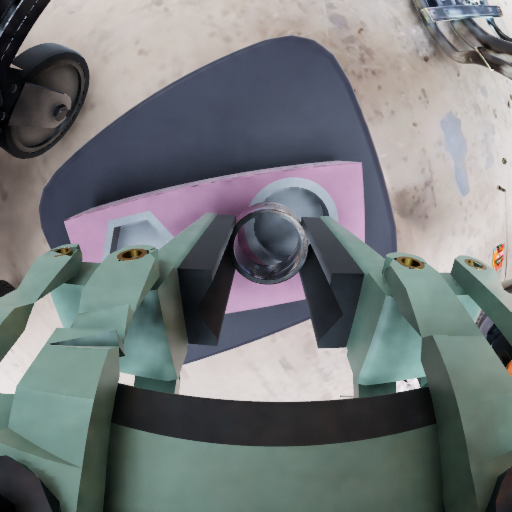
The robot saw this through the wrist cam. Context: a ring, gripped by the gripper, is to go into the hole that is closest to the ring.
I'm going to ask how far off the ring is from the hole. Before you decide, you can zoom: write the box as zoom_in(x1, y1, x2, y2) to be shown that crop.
zoom_in(170, 130, 380, 340)
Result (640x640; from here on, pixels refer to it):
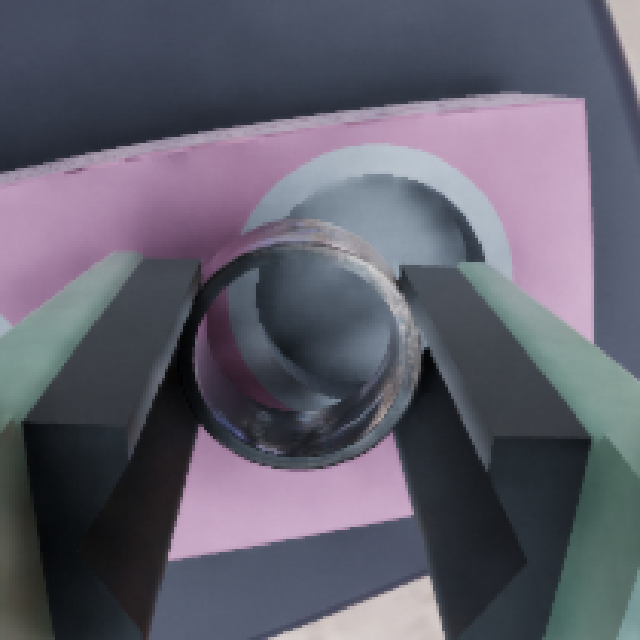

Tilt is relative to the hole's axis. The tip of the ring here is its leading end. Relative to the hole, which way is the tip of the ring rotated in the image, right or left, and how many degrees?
Right, 7.3 degrees

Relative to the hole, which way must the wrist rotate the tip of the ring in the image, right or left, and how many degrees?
Left, 7.3 degrees

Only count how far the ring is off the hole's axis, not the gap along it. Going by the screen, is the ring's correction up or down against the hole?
The correction is up on the screen.

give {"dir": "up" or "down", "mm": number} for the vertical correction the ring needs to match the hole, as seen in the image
{"dir": "up", "mm": 3.5}

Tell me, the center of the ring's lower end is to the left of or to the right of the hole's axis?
Left

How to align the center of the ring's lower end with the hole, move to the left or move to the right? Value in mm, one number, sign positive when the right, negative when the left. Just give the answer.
11.4
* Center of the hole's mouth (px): (375,293)
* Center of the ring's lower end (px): (298,326)
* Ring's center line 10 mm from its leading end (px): (299,350)
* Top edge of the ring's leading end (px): (300,218)
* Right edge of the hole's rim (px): (487,292)
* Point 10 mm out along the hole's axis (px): (393,313)
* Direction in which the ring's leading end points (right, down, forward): [0.04, -0.37, 0.93]
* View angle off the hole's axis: 20.0 deg
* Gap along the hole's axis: 3.8 mm
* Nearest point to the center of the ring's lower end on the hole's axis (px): (382,300)
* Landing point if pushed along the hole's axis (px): (295,318)
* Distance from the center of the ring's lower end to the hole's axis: 12.0 mm
